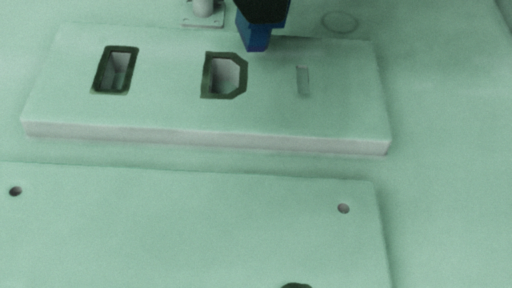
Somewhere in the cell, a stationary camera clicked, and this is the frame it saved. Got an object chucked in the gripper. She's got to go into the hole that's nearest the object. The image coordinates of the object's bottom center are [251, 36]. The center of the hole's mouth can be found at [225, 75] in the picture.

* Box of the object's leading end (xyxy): [234, 22, 267, 52]
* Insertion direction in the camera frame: [-0.06, 0.63, 0.77]

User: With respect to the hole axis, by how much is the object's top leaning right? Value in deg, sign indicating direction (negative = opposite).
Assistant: 5.9
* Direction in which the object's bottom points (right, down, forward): [-0.17, 0.68, 0.72]

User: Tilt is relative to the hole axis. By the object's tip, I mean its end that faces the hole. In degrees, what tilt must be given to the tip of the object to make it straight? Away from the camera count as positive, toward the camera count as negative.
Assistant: +4.1°

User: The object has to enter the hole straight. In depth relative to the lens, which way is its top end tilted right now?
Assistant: Away from the lens
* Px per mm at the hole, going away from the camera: 2.0
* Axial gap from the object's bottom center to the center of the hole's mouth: 12 mm
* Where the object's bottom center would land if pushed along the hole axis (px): [249, 64]

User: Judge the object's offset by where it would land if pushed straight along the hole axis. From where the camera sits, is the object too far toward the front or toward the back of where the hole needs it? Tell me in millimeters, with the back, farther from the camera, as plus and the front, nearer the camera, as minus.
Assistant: +6 mm
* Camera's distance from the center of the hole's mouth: 16.9 cm

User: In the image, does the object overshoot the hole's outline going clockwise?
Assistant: No.
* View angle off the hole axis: 47.2 degrees

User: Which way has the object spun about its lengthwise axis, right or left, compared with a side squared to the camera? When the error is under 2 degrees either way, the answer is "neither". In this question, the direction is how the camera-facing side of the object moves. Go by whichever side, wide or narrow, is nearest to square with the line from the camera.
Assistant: Right
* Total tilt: 7.2 degrees
